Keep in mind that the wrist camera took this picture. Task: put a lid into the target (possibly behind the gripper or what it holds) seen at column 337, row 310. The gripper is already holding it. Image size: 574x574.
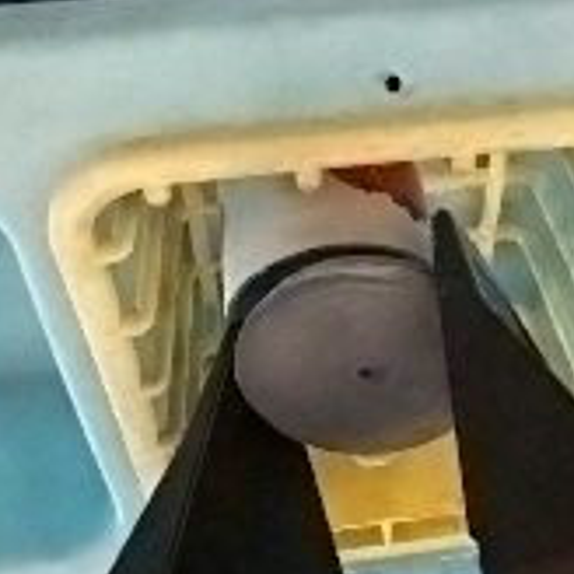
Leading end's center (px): (364, 340)
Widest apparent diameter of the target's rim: 211 px
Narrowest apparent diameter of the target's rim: 119 px
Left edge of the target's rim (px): (232, 327)
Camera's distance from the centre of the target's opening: 20.4 cm
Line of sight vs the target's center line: 56 deg
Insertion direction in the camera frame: [-0.14, -0.70, 0.71]
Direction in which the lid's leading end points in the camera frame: [0.00, -0.53, 0.85]
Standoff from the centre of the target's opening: 1.45 cm
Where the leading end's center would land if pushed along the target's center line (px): (353, 275)
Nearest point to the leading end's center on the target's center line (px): (346, 374)
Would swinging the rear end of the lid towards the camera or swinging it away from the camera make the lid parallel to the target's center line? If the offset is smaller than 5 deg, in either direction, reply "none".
Away
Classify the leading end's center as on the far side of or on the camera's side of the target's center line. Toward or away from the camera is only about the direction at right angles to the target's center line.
Camera's side
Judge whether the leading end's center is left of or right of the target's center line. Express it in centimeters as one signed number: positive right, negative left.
+0.43
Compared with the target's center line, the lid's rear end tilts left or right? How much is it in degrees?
Left, 7 deg
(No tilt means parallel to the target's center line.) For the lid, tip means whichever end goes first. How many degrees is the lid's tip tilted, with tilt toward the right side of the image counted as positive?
7°
